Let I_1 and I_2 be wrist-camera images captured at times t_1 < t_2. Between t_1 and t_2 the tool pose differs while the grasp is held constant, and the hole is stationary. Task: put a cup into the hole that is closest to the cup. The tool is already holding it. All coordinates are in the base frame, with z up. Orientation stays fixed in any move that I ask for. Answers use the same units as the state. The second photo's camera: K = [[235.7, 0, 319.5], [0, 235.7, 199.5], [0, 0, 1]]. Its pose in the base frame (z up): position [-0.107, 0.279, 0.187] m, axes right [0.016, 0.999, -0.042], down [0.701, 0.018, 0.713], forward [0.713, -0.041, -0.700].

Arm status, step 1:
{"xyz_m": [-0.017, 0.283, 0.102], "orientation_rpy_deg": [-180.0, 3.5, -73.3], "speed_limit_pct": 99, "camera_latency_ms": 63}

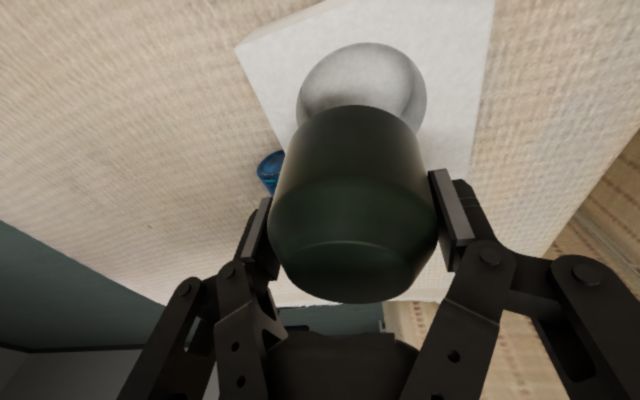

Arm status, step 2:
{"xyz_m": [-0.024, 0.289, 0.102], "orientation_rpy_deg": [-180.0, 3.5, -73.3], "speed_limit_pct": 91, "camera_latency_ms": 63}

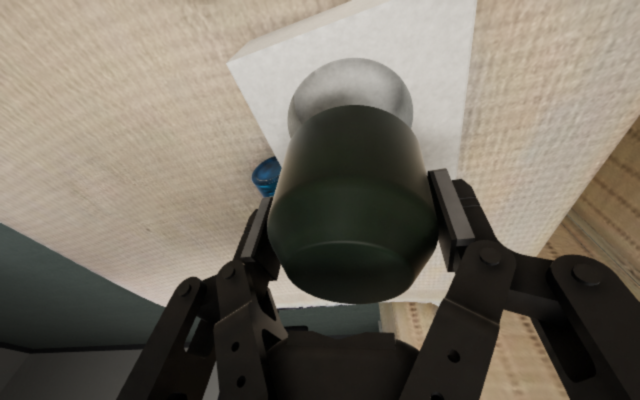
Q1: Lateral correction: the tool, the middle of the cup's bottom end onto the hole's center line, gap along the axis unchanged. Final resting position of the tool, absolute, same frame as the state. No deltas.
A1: [-0.035, 0.288, 0.102]
